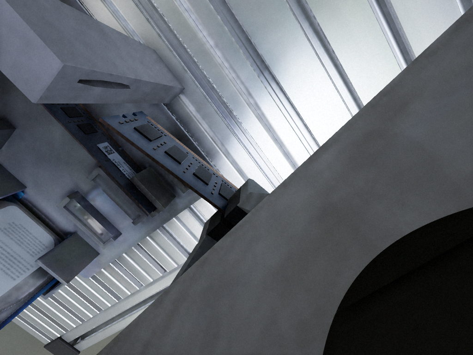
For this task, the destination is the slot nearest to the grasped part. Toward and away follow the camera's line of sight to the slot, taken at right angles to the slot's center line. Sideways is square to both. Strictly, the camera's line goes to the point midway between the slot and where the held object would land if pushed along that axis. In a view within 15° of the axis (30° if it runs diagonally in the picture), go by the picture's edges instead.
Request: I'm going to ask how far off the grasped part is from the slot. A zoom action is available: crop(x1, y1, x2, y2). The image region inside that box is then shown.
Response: crop(30, 20, 270, 260)
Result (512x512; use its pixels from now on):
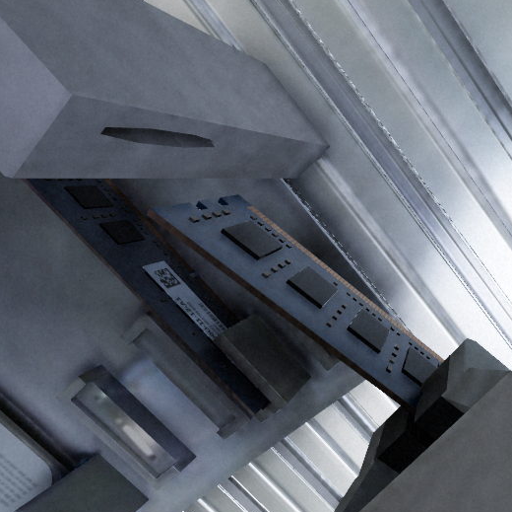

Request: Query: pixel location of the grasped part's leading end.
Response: [199, 202]

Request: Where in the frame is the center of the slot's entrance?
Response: [169, 138]

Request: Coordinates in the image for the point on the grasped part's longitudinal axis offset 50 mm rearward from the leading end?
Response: [394, 354]

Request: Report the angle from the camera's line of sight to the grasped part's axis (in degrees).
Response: 70°

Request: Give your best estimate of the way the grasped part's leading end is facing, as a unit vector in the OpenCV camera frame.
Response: [-0.76, -0.62, -0.21]

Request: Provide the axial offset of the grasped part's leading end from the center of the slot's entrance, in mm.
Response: 12.1 mm

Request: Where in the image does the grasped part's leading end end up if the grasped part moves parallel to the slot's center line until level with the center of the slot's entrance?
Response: [154, 151]

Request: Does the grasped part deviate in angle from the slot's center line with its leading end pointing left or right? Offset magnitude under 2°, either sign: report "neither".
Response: Left
